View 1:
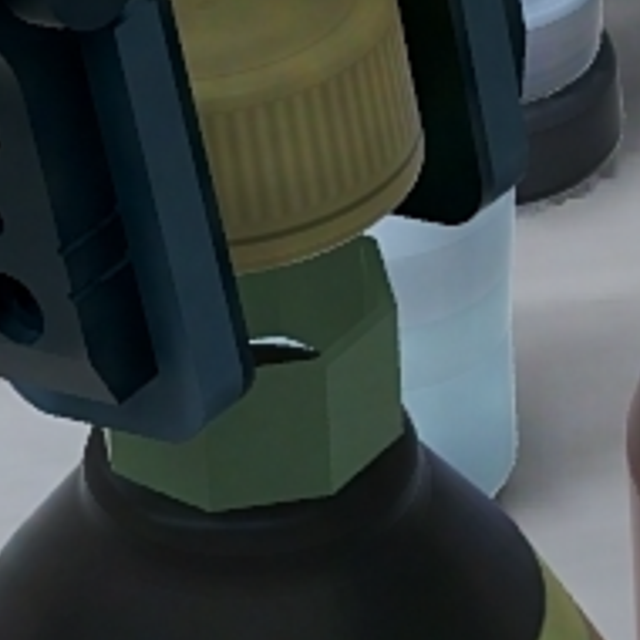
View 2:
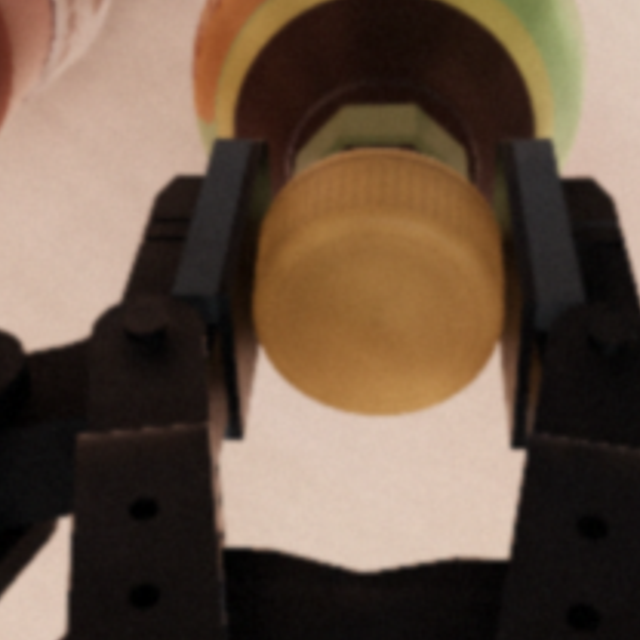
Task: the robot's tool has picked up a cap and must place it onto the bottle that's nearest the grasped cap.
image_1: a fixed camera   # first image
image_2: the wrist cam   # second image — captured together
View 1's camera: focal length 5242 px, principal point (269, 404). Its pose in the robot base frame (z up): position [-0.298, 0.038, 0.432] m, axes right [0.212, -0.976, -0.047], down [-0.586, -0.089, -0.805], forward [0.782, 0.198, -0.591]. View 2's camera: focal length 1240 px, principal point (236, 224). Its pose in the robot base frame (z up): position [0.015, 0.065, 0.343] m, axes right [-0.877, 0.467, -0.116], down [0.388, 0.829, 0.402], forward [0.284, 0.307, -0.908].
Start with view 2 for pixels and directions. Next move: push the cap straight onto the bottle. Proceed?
No. Tilt the cap's rear end 6 degrees closer to the camera, pivoting on its leading end. Then push it straight on.
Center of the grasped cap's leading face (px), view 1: (232, 181)
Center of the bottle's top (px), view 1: (242, 290)
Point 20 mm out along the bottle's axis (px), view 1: (229, 87)
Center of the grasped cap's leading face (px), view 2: (379, 251)
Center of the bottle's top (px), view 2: (380, 217)
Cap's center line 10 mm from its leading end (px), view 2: (377, 293)
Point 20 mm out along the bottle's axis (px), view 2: (378, 280)
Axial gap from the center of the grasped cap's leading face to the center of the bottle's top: 11 mm
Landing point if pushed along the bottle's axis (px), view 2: (380, 219)
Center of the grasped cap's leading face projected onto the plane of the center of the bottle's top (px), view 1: (238, 289)
